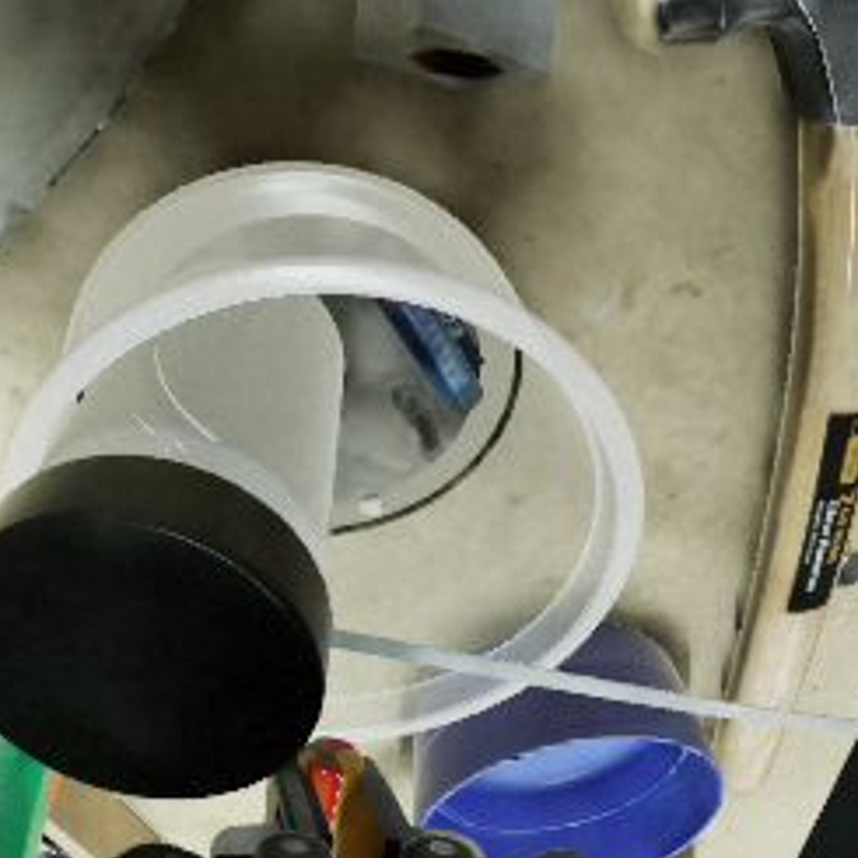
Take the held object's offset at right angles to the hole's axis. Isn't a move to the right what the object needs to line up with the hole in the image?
Yes

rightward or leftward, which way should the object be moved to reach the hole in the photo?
rightward

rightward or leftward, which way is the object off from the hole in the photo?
leftward

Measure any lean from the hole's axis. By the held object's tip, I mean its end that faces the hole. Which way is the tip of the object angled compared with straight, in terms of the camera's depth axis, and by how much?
Toward the camera, 8°

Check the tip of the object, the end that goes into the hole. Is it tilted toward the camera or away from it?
Toward the camera
